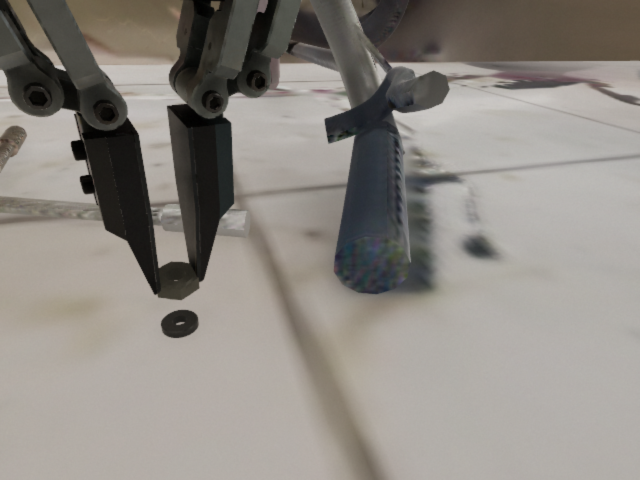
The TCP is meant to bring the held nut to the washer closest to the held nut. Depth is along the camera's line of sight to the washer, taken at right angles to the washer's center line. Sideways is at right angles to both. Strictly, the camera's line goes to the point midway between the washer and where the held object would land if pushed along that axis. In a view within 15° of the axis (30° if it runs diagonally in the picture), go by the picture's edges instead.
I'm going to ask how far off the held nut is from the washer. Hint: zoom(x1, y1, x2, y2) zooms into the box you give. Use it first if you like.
zoom(120, 250, 220, 350)
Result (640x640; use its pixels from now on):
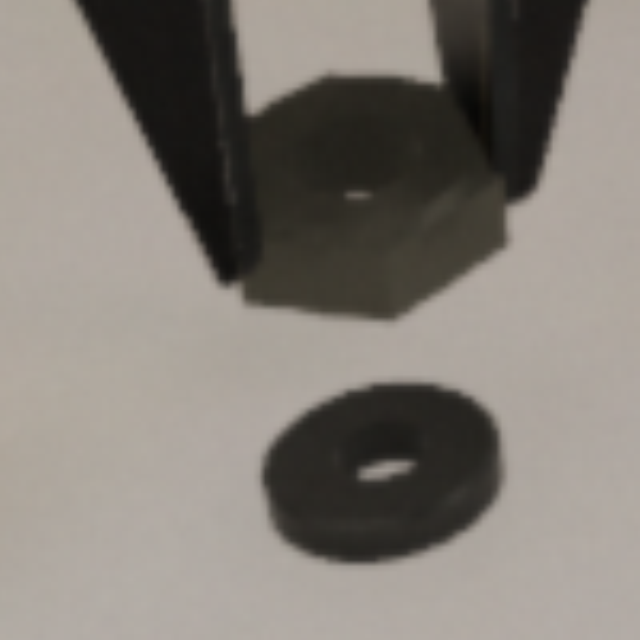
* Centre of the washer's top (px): [380, 449]
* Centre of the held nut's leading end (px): [366, 238]
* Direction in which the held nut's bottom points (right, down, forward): [-0.09, 0.82, 0.57]
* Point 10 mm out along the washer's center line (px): [358, 306]
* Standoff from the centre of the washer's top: 12.4 mm
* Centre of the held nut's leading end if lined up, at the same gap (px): [352, 270]
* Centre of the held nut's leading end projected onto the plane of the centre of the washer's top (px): [393, 415]

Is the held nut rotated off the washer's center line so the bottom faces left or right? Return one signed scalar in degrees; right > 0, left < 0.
-1

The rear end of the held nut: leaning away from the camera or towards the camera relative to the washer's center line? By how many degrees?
Towards, 7 degrees

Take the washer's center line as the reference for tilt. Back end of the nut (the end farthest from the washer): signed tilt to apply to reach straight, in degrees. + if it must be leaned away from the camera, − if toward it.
7°
